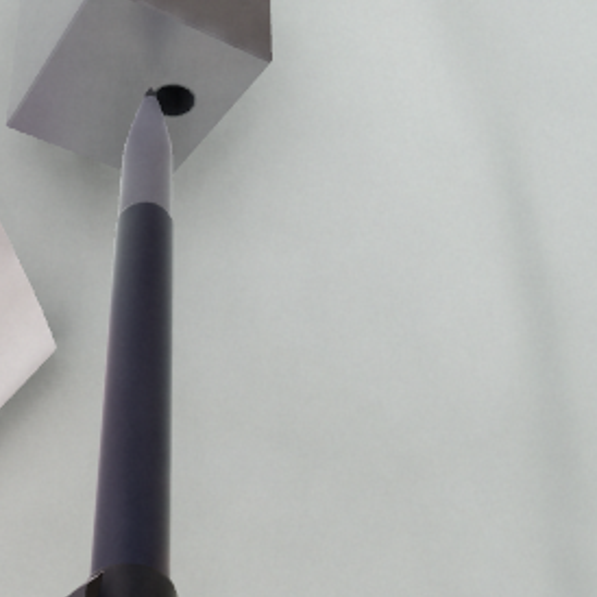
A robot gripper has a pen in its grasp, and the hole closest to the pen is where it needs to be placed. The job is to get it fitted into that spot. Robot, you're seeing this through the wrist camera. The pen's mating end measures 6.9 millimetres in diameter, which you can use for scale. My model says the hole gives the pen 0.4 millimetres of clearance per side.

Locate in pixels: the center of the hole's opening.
x=173, y=100
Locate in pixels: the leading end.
x=150, y=89
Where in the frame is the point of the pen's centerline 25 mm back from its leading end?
x=146, y=166
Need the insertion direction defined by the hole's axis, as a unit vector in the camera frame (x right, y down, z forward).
[0.05, -0.89, 0.45]
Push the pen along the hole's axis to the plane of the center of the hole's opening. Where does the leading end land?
x=151, y=77
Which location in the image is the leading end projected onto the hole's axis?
x=172, y=112
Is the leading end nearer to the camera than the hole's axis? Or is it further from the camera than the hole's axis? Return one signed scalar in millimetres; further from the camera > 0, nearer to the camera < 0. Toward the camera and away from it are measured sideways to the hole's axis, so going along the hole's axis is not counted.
-6
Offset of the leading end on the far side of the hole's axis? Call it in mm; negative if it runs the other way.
-6
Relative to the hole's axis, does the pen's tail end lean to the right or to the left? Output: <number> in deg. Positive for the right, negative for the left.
0
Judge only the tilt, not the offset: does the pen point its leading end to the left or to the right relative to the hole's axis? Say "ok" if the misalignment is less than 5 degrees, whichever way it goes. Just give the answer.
ok
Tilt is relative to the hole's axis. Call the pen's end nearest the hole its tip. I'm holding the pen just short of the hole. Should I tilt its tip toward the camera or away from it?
Toward the camera.
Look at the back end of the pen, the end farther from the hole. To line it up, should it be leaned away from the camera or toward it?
Away
